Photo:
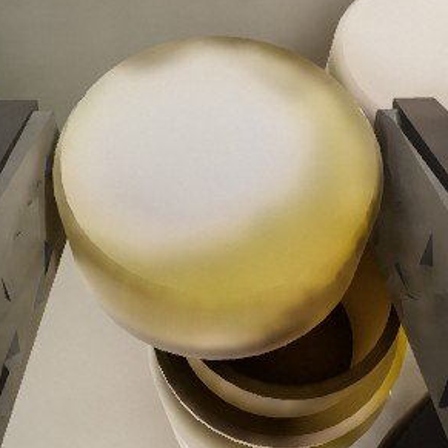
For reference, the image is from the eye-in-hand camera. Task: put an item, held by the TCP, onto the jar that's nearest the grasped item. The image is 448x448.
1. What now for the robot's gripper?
Swing the item's rear end 3.7° to the near side, pivoting on its leading end. Shift the item 8 mm right and 4 mm to the near side. Then slide it straight on.

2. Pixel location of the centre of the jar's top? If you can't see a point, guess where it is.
(287, 277)

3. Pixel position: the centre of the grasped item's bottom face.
(217, 223)

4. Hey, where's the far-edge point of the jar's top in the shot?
(295, 175)

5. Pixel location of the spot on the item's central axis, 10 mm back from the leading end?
(218, 173)

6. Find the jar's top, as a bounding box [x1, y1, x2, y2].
[170, 176, 405, 399]

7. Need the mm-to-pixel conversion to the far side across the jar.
8.5

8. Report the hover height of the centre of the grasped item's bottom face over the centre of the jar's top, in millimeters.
3 mm

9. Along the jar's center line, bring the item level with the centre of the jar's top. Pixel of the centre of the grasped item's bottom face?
(217, 232)

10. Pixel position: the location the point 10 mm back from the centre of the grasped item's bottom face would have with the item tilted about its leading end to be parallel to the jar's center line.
(217, 179)

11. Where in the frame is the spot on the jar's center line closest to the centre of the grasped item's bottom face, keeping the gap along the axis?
(289, 269)
